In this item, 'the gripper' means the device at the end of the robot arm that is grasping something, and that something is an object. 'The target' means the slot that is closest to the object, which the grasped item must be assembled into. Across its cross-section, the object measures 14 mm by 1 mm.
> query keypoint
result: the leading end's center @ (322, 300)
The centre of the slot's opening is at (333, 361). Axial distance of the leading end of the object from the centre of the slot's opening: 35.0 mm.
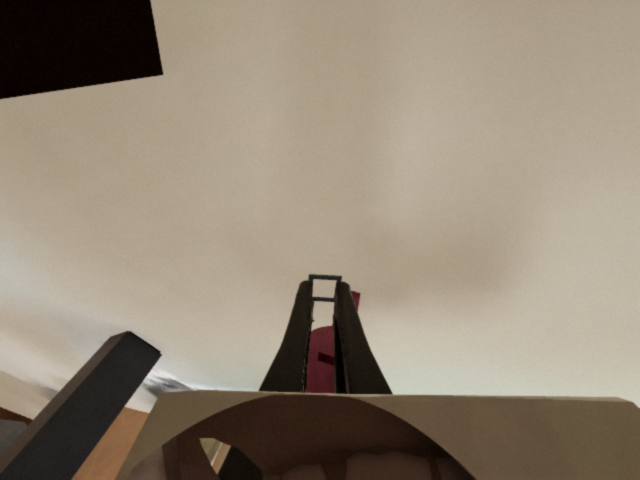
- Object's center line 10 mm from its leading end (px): (324, 288)
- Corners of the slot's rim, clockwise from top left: (318, 351), (350, 362), (348, 371), (315, 359)
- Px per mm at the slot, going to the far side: 1.9
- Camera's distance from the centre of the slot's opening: 15.7 cm
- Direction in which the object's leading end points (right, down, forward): [-0.05, 0.70, 0.71]
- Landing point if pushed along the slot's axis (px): (318, 340)
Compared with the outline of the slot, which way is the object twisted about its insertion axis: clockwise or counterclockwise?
It's twisted counterclockwise.
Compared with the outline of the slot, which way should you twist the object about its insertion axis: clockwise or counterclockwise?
Twist it clockwise.
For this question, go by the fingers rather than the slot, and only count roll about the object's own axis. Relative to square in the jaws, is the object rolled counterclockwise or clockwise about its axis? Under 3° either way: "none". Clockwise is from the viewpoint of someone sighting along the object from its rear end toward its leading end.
none
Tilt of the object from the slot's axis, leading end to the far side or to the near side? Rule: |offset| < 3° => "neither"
Far side
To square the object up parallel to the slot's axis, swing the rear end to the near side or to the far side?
Far side
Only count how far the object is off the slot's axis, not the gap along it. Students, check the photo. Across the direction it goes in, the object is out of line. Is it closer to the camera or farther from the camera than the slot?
Farther
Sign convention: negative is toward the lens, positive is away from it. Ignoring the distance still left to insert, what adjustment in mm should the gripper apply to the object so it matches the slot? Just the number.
-10.3
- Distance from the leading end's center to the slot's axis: 13.7 mm
